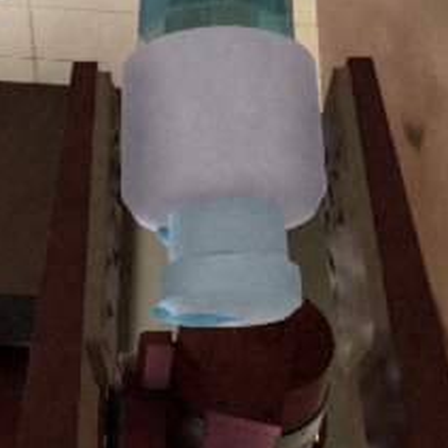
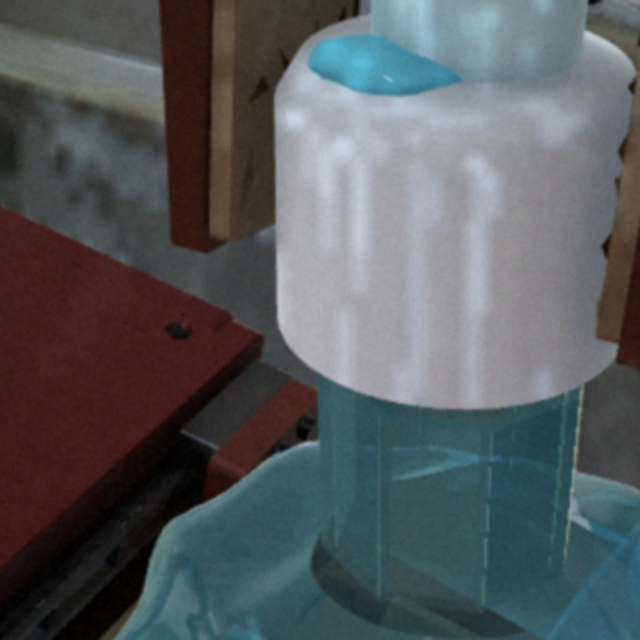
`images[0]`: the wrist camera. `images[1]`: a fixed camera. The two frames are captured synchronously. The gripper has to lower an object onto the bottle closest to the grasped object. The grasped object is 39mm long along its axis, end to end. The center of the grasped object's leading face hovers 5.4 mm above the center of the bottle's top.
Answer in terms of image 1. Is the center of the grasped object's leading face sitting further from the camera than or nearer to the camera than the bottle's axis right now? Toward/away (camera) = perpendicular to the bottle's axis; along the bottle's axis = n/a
Further

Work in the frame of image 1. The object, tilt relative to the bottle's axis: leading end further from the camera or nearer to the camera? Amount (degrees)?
0°

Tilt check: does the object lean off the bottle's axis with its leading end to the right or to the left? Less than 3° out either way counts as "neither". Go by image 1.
neither
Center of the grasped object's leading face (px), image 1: (218, 74)
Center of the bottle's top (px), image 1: (217, 40)
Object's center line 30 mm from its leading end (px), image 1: (226, 261)
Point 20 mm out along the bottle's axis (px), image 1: (219, 155)
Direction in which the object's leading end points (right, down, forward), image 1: [-0.02, -0.89, 0.46]
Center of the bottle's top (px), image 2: (454, 357)
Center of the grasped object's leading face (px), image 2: (451, 313)
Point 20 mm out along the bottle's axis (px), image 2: (462, 153)
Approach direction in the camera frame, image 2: [-0.01, 0.82, 0.57]
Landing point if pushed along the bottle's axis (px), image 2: (449, 365)
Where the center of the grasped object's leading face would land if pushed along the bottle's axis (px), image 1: (218, 44)

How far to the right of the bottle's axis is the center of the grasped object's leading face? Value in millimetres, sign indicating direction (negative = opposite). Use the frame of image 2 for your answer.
-0.5
